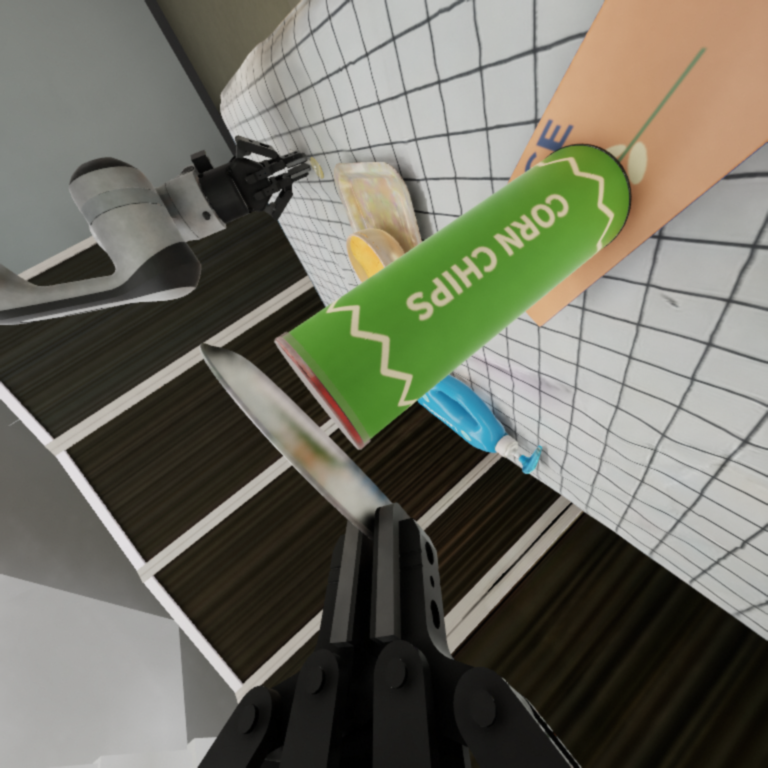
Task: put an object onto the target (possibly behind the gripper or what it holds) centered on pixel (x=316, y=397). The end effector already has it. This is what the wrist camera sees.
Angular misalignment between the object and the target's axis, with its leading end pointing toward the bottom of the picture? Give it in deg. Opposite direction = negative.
-6

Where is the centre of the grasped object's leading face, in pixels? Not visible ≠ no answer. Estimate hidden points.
(325,435)

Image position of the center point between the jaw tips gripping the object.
(384,540)

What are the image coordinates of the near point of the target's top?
(316,391)

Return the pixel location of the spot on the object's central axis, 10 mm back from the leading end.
(310,450)

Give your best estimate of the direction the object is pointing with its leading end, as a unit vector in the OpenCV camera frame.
[0.69, -0.69, 0.21]

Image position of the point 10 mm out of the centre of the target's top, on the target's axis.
(300,409)

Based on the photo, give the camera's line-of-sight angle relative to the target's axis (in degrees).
88°

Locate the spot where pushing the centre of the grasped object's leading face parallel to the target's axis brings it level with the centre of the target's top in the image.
(338,425)

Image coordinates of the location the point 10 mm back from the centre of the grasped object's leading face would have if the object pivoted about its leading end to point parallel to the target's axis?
(309,448)

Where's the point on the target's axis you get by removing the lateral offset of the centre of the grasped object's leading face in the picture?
(302,407)

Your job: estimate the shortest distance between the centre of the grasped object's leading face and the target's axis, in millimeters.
18.5 mm
